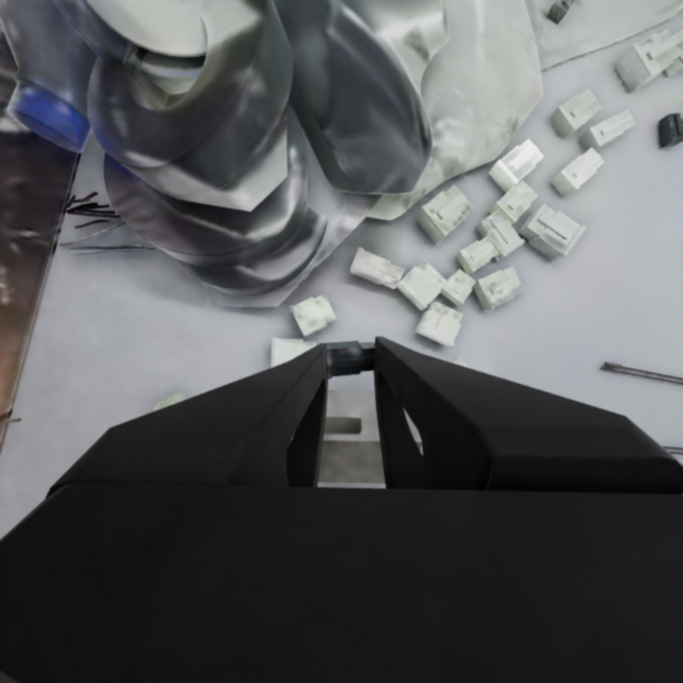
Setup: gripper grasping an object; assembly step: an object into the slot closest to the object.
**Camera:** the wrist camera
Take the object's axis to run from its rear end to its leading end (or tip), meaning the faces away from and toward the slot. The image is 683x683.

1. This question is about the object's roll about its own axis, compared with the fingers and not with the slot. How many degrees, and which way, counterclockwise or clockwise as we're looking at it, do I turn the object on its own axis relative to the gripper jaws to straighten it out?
12 degrees clockwise
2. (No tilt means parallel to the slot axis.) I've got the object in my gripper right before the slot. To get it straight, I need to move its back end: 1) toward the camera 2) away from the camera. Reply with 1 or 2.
1
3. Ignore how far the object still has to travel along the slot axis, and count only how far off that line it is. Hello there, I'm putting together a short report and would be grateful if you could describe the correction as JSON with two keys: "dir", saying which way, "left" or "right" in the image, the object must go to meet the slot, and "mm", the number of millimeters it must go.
{"dir": "left", "mm": 5}
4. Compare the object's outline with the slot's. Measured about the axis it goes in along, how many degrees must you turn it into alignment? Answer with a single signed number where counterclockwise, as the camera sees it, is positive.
-11 degrees
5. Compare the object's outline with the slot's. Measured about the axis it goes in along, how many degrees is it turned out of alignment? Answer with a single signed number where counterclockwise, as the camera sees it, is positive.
+11 degrees
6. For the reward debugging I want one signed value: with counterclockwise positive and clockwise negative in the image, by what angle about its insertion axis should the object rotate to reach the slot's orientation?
-11°
